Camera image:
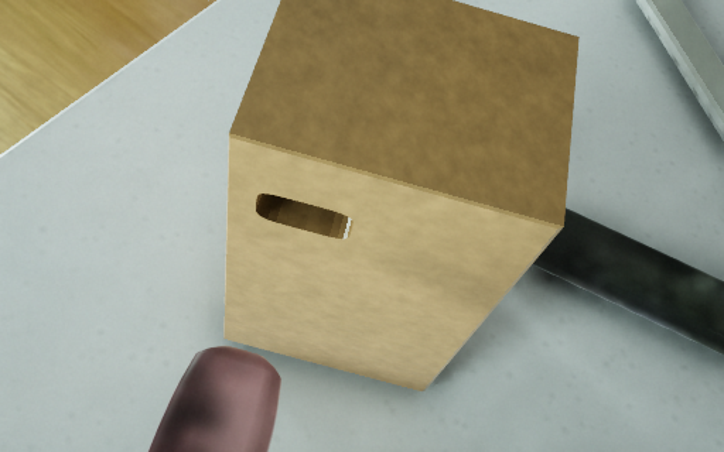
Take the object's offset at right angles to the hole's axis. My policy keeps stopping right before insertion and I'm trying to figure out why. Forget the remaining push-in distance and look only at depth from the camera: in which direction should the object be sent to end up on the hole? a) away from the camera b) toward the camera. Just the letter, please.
a

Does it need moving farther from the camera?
Yes.

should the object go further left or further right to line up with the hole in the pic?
further right

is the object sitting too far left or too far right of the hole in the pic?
too far left
